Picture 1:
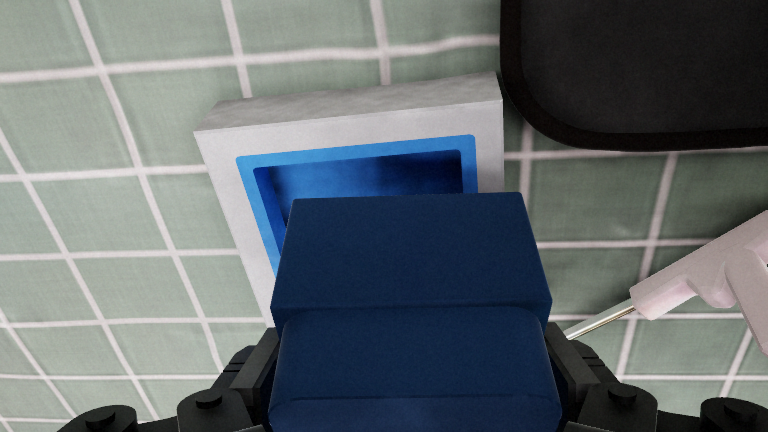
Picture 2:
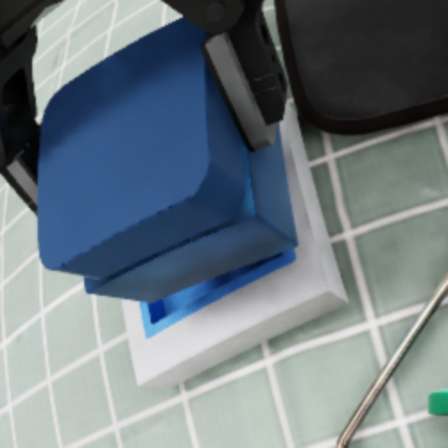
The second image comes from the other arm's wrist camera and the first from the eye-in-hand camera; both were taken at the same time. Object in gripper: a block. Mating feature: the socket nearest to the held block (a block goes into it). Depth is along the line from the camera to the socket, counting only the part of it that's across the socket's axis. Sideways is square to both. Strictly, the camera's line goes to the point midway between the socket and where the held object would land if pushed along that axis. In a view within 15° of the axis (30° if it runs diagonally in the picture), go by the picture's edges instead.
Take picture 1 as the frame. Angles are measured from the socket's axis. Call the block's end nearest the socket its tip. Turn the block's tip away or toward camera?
away

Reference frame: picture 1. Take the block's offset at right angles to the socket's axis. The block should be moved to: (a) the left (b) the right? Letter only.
a

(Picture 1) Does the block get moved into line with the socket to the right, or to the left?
left

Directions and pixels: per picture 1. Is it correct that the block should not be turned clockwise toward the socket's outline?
Yes

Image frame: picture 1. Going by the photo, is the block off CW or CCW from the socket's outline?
It's off 6° CW.

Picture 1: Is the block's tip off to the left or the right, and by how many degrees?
The left, 4°

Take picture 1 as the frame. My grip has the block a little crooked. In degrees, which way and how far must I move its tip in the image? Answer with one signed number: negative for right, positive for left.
-4°

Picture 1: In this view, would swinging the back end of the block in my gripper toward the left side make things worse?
No
